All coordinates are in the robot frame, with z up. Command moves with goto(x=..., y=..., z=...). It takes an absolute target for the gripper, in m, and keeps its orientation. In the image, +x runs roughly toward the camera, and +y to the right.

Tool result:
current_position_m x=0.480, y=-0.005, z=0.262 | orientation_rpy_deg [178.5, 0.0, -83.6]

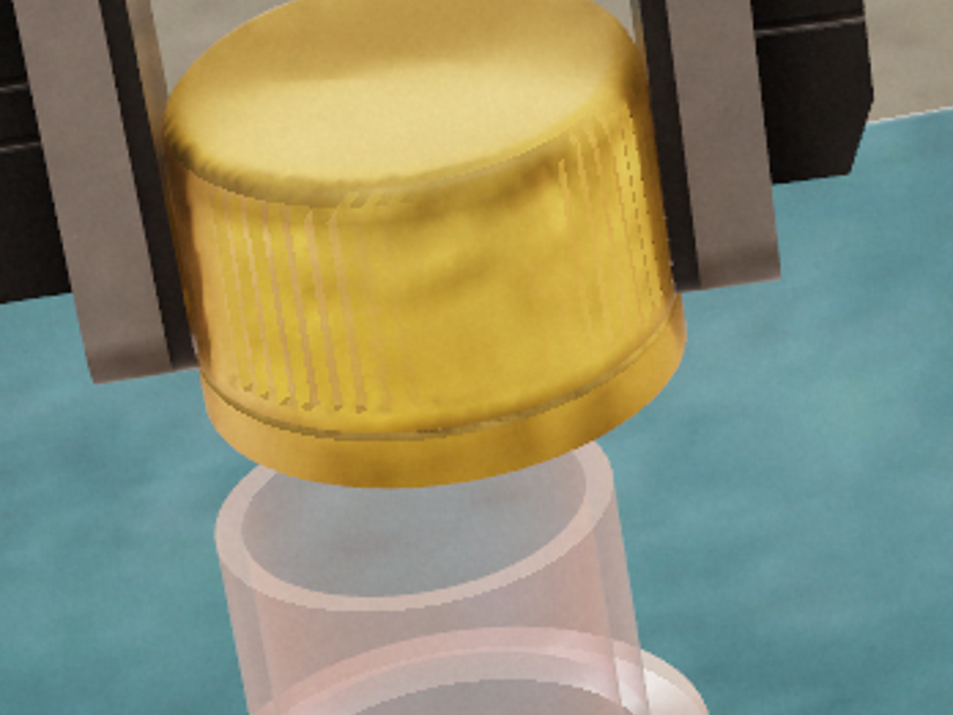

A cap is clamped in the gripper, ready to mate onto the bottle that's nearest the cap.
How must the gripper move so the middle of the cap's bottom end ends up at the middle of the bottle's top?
goto(x=0.485, y=-0.008, z=0.255)
